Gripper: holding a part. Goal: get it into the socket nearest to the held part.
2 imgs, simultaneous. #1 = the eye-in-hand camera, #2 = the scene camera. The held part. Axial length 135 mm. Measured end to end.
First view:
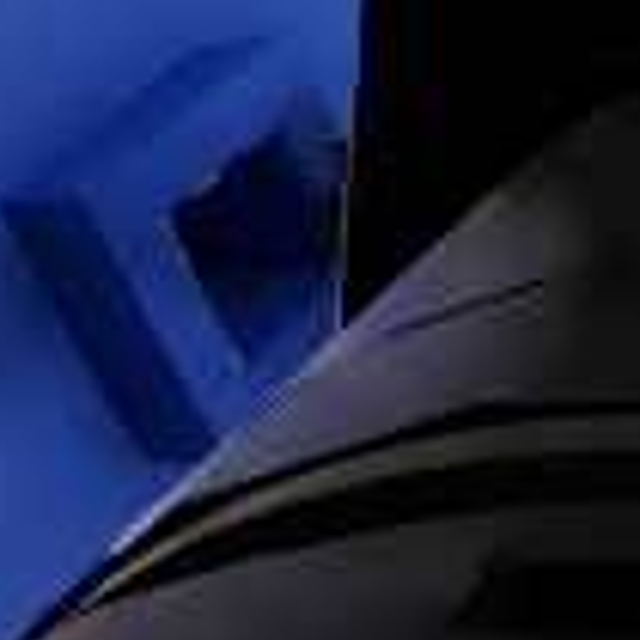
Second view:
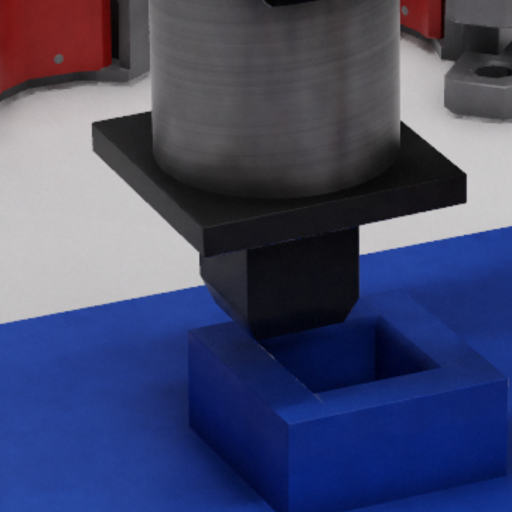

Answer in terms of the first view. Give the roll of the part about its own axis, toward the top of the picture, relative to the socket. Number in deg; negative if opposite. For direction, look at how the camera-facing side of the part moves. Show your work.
Across its leading end, its midline runs from [337, 165] to [393, 280]
Matched to the socket, that would run from [336, 166] to [394, 279]
So it's rolled about 1° toward the top of the picture
Answer: 1
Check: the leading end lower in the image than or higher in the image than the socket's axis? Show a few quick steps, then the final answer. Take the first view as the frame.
Leading end at [365, 223], socket at [262, 245]
Gap along the axis ≈ 7.6 mm
Pushed straight in, it lands at [323, 225]
Its miss has a component of 16.7 px toward the top of the picture
Scale that way ≈ 7.89 px/mm
Offset = 16.7 / 7.89 = 2.1 mm
Answer: Higher
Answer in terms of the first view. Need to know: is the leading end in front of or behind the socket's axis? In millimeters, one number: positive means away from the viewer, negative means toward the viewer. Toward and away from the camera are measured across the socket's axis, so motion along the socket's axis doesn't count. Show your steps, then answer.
The first view: leading end at [365, 223], socket at [262, 245]
The second view: leading end at [279, 313], socket at [346, 352]
Let g be the gap along the axis, d the offset away from the first view's camera, and s the offset downward in the first view
s ≈ -2.1 mm
In the first view it looks 13.2 mm out along the axis: 0.67 g + 0.74 d + 0.01 s = 13.2
In the second view it looks -11.0 mm across the axis (right is positive): -0.99 d + 0.1 s = -11.0
Solving: g = 7.7 mm, d = 10.9 mm
Answer: 10.9
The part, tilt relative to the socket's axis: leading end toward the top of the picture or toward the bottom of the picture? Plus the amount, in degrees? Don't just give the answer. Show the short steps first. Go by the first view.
Leading end at [365, 223]
10 mm back along its center line: [425, 218]
If it were straight, that would be at [424, 220]
The difference has a component of 2.4 px toward the top of the picture
At about 8.19 px/mm, that's 2.4 / 8.19 = 0.3 mm
Its rear end leans asin(0.3 / 10) = 2° that way, so its leading end points toward the bottom of the picture
Answer: Down, 2 degrees
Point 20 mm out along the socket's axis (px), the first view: [378, 240]
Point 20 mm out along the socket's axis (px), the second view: [347, 242]
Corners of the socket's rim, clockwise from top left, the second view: [256, 339], [377, 315], [438, 366], [315, 392]
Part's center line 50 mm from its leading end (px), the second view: [274, 32]
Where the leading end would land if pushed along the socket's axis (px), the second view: [279, 355]
